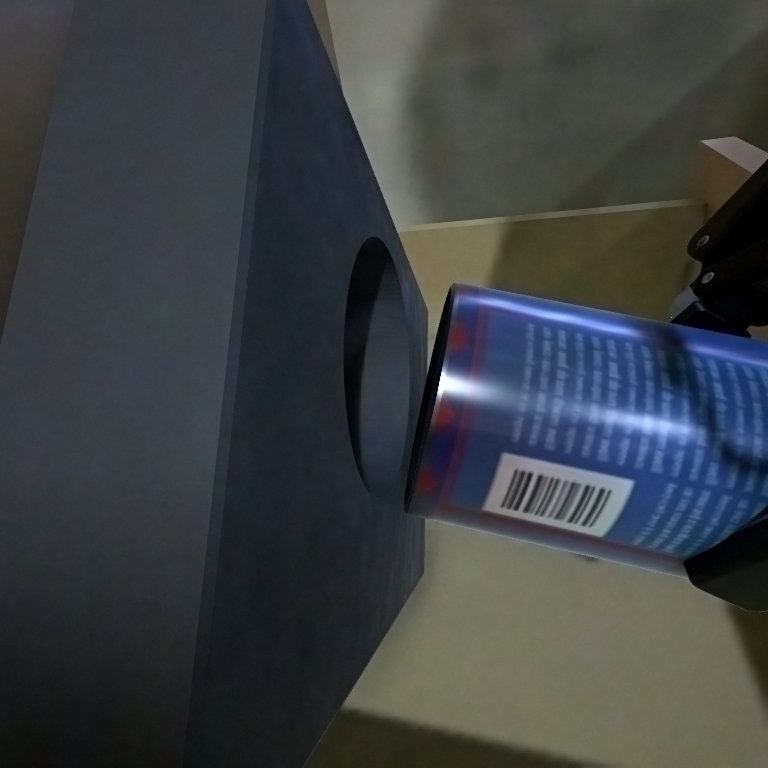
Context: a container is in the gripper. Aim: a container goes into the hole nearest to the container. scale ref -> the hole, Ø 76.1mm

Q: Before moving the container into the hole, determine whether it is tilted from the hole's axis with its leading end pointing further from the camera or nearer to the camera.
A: nearer

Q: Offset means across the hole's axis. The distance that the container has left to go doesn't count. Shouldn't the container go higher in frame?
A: Yes

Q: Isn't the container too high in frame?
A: No

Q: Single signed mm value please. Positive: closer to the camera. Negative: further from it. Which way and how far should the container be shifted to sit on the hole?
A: 10.6

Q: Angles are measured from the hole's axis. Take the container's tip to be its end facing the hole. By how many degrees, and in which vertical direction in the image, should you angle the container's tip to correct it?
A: 12.6° down

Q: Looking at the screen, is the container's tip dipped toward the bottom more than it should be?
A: No

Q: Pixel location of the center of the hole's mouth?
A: (386, 369)

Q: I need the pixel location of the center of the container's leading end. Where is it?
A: (426, 396)

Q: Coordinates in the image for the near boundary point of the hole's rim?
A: (343, 363)

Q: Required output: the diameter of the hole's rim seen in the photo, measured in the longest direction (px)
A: 262 px

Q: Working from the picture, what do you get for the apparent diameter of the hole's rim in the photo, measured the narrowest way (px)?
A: 65 px

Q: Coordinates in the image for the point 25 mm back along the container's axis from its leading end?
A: (503, 413)

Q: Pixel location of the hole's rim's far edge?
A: (409, 372)

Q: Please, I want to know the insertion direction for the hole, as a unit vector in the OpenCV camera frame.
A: [-0.97, 0.01, 0.24]

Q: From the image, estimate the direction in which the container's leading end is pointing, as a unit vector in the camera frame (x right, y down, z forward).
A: [-0.98, -0.21, 0.07]

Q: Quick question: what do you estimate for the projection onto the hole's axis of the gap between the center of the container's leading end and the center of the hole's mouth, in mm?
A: 10.6 mm

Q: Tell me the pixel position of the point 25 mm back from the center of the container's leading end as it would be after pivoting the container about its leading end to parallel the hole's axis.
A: (507, 396)

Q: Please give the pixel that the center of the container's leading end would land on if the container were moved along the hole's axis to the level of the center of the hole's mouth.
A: (394, 396)
